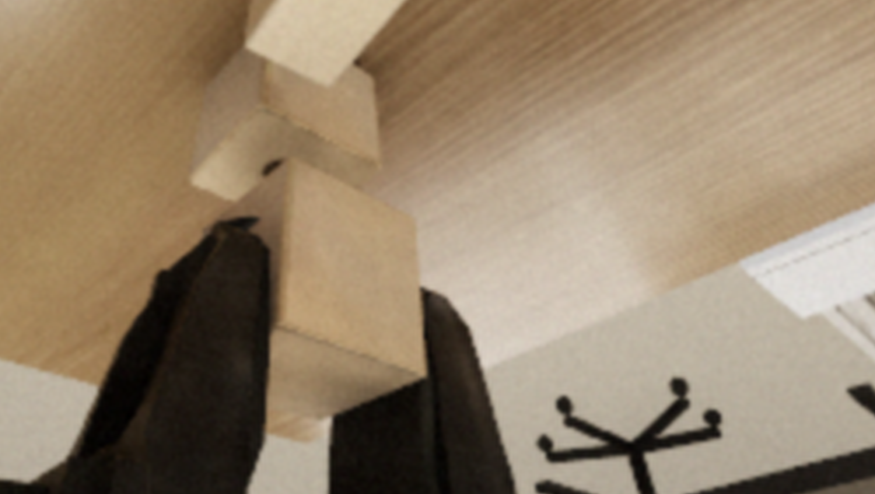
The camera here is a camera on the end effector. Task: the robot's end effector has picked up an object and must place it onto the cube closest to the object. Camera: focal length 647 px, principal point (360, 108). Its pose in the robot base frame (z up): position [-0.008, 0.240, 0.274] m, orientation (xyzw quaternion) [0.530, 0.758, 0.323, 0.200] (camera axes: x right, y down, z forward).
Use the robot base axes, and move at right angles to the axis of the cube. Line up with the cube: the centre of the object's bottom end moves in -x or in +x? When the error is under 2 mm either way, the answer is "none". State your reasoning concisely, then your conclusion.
Move right ≈ -5.4 mm, along [-0.27, 0.96, 0.00]
Move away from the camera ≈ 3.0 mm, along [0.96, 0.27, 0.00]
x: -5.4 × -0.27 + 3.0 × 0.96 = 4.3 mm
Answer: +x
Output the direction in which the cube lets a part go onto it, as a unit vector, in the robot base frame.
[0.00, 0.00, -1.00]
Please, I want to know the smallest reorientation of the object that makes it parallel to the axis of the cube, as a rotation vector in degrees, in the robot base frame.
[0, -3, 0]
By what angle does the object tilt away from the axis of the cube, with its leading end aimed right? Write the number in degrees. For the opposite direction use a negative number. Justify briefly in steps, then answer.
Leading end at (309, 223)
20 mm back along its center line: (305, 322)
If it were straight, that would be at (308, 319)
The difference has a component of 1.9 px left
At about 5.81 px/mm, that's 1.9 / 5.81 = 0.3 mm
Its tail end leans asin(0.3 / 20) = 1° that way, so its leading end points right
Answer: 1
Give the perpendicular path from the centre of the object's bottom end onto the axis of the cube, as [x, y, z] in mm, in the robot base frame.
[4.3, -4.3, 0.0]
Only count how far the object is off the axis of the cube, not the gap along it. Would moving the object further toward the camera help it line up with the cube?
No
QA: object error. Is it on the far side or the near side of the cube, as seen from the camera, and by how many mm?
Near side, 3.0 mm
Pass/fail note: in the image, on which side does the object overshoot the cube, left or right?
Right
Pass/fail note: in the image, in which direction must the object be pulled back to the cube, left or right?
Left
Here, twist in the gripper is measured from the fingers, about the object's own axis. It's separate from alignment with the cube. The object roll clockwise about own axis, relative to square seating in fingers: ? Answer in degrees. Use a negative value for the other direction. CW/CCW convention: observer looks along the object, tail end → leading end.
2
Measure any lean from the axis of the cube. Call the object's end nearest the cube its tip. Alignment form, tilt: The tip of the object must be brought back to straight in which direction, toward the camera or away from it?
The tip must be brought back 3° away from the camera.
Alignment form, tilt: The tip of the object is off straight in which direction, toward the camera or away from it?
The tip is off straight by 3° toward the camera.
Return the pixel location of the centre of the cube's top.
(285, 176)
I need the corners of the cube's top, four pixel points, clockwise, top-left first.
(261, 104), (386, 169), (304, 234), (183, 183)
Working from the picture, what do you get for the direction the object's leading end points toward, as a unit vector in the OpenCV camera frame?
[-0.02, -0.74, 0.67]
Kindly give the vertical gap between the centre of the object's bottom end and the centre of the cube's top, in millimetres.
13.9
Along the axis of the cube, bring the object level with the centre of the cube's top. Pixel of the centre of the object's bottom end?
(311, 168)
